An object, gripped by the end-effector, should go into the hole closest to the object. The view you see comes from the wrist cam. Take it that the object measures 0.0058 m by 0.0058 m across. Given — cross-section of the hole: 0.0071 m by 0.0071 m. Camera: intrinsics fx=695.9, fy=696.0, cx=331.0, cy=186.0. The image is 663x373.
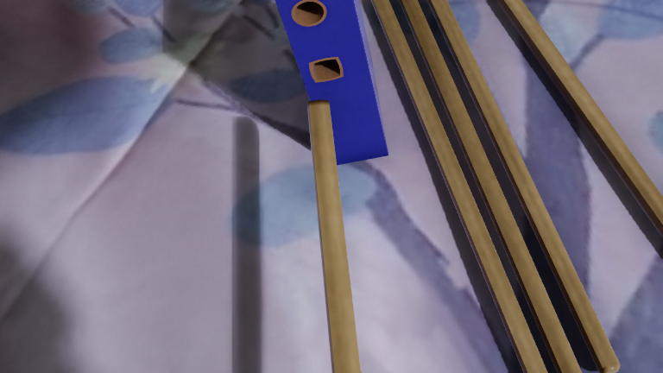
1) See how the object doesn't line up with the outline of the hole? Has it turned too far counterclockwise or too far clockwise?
clockwise

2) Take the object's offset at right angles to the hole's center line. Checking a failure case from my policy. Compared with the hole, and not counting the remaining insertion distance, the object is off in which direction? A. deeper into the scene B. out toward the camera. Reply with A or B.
A

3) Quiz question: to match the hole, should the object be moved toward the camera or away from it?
Toward it

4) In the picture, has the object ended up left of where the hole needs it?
Yes

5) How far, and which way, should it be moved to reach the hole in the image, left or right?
3.2 mm right

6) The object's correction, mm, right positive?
3.2 mm
